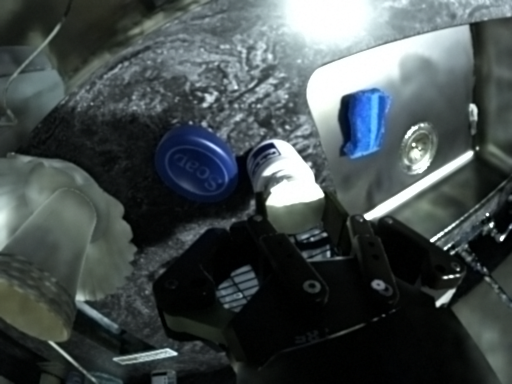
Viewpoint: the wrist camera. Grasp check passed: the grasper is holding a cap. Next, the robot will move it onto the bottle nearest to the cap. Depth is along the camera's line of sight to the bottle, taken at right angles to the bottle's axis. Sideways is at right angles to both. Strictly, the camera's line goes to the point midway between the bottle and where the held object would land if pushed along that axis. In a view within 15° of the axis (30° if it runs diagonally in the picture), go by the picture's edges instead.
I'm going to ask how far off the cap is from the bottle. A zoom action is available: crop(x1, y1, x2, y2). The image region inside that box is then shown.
crop(240, 170, 340, 270)
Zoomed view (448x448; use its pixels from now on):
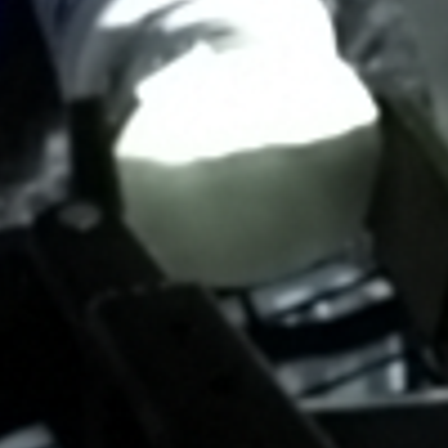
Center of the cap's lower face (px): (240, 153)
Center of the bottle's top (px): (229, 127)
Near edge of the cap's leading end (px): (184, 46)
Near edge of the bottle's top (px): (183, 43)
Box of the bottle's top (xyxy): [119, 27, 334, 217]
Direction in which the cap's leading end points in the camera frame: [-0.04, -0.50, 0.86]
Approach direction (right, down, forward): [-0.18, -0.52, 0.84]
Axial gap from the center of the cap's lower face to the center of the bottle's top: 8 mm
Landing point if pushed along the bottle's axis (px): (226, 126)
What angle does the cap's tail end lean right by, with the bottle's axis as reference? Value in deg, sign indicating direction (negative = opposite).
-6
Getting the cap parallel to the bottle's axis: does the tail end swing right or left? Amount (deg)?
Right, 6°
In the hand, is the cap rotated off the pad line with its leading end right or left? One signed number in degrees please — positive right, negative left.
0
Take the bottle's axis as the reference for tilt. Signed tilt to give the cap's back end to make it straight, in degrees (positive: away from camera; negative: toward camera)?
+5°
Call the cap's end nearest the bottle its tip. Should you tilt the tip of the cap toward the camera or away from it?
toward
